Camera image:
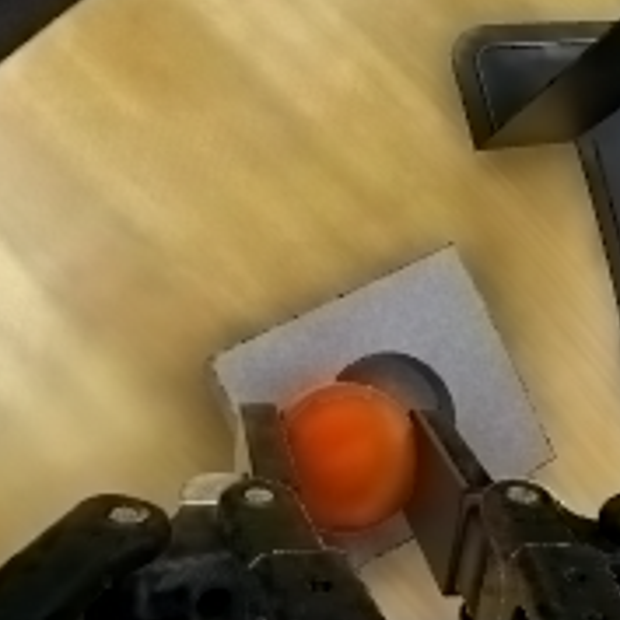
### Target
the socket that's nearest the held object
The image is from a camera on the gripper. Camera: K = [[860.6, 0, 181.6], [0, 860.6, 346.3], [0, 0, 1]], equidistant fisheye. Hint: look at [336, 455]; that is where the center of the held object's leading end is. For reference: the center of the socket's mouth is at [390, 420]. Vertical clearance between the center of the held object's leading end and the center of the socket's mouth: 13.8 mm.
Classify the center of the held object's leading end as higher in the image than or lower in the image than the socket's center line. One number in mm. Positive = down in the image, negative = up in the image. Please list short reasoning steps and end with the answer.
Leading end at [336, 455], socket at [390, 420]
Gap along the axis ≈ 13.8 mm
Pushed straight in, it lands at [323, 456]
Its miss has a component of 35.3 px down in the image
Scale that way ≈ 4.51 px/mm
Offset = 35.3 / 4.51 = 7.8 mm
=> 7.8
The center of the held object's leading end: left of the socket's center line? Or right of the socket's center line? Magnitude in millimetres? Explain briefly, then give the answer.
Leading end at [336, 455], socket at [390, 420]
Gap along the axis ≈ 13.8 mm
Pushed straight in, it lands at [323, 456]
Its miss has a component of 68.4 px left
Scale that way ≈ 4.36 px/mm
Offset = 68.4 / 4.36 = 15.7 mm
=> left, 15.7 mm
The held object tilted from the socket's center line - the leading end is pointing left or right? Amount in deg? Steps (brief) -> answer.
Leading end at [336, 455]
10 mm back along its center line: [347, 460]
If it were straight, that would be at [347, 454]
The difference has a component of 0.7 px right
At about 5.04 px/mm, that's 0.7 / 5.04 = 0.1 mm
Its tail end leans asin(0.1 / 10) = 1° that way, so its leading end points left
=> left, 1°
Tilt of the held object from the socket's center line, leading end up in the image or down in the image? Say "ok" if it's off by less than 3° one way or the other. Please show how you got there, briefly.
Leading end at [336, 455]
10 mm back along its center line: [347, 460]
If it were straight, that would be at [347, 454]
The difference has a component of 5.9 px down in the image
At about 5.18 px/mm, that's 5.9 / 5.18 = 1.1 mm
Its tail end leans asin(1.1 / 10) = 6° that way, so its leading end points up in the image
=> up
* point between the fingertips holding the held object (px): [338, 451]
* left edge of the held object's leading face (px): [264, 456]
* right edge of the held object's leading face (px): [405, 454]
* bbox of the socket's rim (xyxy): [322, 351, 455, 490]
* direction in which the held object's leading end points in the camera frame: [-0.05, 0.03, 1.00]
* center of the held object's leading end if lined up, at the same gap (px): [408, 416]
